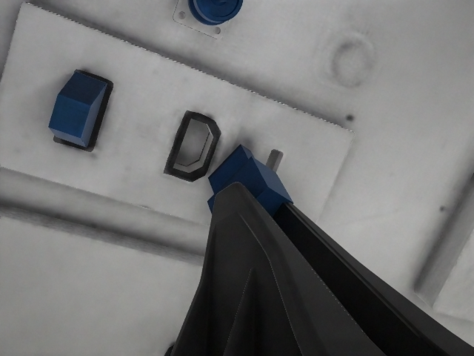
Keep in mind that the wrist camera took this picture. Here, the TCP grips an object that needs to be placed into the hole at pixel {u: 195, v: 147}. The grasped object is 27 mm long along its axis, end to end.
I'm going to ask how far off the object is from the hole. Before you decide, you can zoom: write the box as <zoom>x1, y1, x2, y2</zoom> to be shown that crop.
<zoom>150, 70, 350, 270</zoom>
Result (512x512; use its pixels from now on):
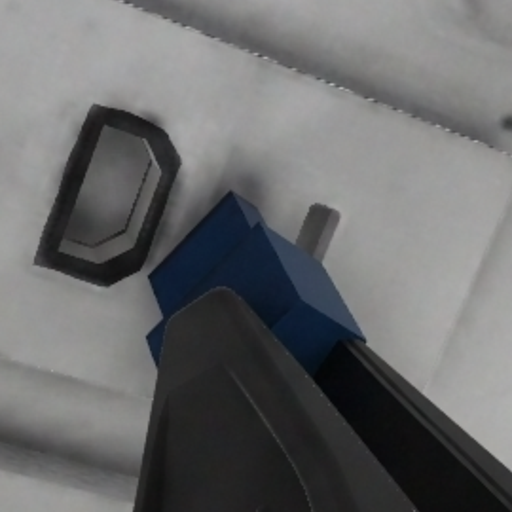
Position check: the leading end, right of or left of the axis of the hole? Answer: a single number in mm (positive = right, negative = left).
+12.0
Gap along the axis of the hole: 3.8 mm
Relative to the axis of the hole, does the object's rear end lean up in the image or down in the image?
Down
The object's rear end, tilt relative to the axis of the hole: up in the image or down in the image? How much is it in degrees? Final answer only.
Down, 21°
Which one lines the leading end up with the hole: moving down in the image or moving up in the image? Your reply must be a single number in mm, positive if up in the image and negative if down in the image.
+6.1
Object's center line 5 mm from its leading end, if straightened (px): [216, 257]
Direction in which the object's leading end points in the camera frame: [-0.28, -0.60, 0.75]
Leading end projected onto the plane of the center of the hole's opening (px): [203, 239]
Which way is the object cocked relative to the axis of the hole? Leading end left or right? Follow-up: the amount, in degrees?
Left, 5°
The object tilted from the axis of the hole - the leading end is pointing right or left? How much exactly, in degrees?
Left, 5°
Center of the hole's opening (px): [114, 200]
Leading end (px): [209, 246]
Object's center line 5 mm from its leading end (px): [219, 269]
